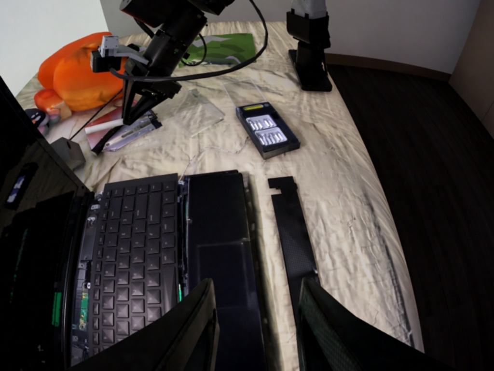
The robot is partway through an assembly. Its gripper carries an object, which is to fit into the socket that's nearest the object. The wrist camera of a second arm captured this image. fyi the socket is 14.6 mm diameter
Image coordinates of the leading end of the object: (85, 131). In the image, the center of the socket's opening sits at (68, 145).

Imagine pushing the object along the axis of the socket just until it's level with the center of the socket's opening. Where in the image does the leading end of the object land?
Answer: (66, 141)
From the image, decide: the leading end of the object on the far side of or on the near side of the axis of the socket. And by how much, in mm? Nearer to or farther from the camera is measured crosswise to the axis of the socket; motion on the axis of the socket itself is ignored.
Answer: Hard to tell from this view: probably between 19.0 mm to the near side and 7.0 mm to the far side. I'd look again from closer, or from another side.
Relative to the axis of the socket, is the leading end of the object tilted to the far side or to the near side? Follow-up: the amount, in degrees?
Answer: 11° to the near side
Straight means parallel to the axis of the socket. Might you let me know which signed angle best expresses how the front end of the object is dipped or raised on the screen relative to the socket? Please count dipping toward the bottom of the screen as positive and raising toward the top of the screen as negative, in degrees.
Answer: -12°
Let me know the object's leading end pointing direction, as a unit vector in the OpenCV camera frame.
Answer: [-0.79, 0.29, -0.54]
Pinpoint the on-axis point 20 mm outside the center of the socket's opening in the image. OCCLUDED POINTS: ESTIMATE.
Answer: (79, 139)
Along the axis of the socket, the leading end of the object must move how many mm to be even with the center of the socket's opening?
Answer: 35.6 mm
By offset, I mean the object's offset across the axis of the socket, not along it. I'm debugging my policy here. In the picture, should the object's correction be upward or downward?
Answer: Downward
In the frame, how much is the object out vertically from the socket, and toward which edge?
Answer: 6.9 mm, toward the top edge
